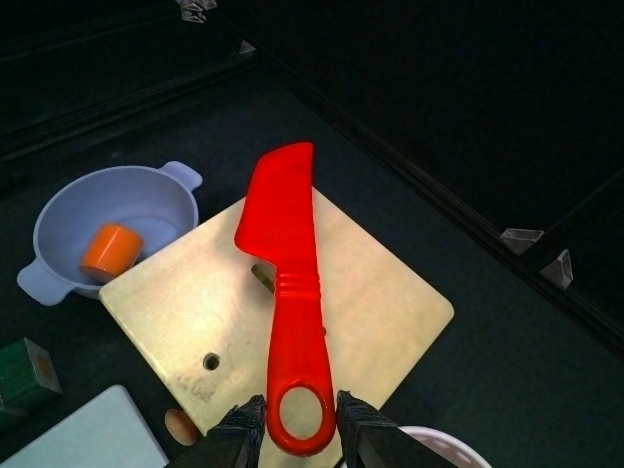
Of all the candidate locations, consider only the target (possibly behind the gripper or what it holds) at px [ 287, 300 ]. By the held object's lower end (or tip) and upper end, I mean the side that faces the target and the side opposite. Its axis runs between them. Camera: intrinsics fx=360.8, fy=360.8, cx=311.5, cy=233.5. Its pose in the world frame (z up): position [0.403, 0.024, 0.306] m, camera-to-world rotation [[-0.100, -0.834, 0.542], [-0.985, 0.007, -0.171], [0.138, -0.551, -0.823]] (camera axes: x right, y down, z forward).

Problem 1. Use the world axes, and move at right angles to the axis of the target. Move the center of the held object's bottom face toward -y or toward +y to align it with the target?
+y
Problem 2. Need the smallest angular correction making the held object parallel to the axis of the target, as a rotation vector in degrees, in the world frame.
[-1, -12, 0]
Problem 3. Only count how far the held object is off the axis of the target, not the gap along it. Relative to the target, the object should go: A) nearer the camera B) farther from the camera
A
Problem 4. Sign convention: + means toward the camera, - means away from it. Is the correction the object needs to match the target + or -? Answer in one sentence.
The correction is +.
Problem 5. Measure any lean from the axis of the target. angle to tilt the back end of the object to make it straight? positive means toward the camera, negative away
+11°
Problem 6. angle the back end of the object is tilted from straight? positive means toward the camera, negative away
-11°
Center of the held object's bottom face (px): (298, 244)
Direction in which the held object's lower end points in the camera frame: [-0.13, 0.71, 0.70]
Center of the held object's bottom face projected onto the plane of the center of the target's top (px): (292, 272)
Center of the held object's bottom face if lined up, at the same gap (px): (292, 275)
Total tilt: 12°
